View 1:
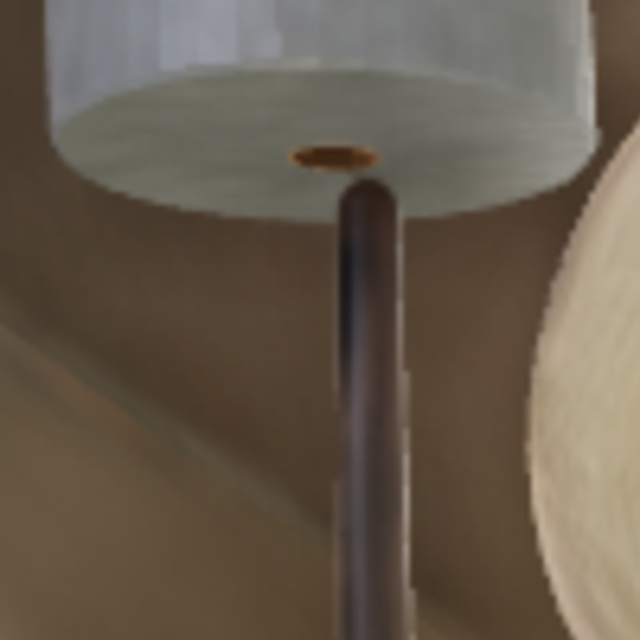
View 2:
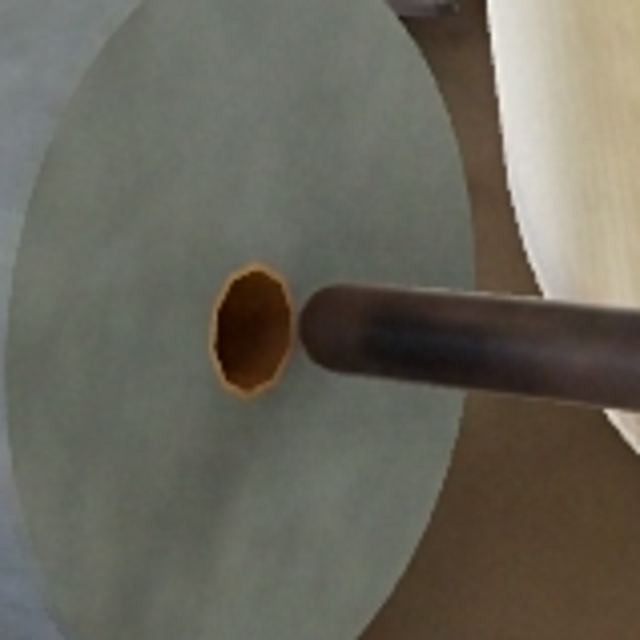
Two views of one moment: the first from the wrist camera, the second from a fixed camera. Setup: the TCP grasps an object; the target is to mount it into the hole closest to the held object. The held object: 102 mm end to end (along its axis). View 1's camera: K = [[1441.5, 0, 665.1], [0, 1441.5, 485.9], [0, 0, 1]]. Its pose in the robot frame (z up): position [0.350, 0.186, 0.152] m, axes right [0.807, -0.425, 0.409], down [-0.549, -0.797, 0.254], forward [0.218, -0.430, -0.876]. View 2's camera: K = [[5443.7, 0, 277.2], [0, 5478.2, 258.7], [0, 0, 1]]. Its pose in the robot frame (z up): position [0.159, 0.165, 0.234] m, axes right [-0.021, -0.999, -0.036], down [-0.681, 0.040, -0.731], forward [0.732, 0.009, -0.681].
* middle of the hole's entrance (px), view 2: (252, 330)
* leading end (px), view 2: (306, 324)
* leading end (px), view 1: (367, 179)
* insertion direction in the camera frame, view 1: [-0.05, -1.00, 0.06]
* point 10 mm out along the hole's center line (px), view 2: (405, 348)
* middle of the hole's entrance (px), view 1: (334, 158)
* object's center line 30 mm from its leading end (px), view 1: (382, 551)
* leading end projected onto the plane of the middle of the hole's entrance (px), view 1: (366, 167)
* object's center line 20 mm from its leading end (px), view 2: (614, 354)

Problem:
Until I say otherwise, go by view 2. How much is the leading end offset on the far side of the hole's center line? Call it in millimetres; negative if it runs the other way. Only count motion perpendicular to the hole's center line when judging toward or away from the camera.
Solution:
3.3

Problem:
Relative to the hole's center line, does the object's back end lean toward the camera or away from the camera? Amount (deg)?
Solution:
toward, 1.1°
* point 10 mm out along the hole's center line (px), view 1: (340, 284)
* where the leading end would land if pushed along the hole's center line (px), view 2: (291, 323)

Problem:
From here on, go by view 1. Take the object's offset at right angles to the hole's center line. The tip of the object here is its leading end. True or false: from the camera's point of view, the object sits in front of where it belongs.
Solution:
False

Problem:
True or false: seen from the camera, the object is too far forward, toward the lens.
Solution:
False
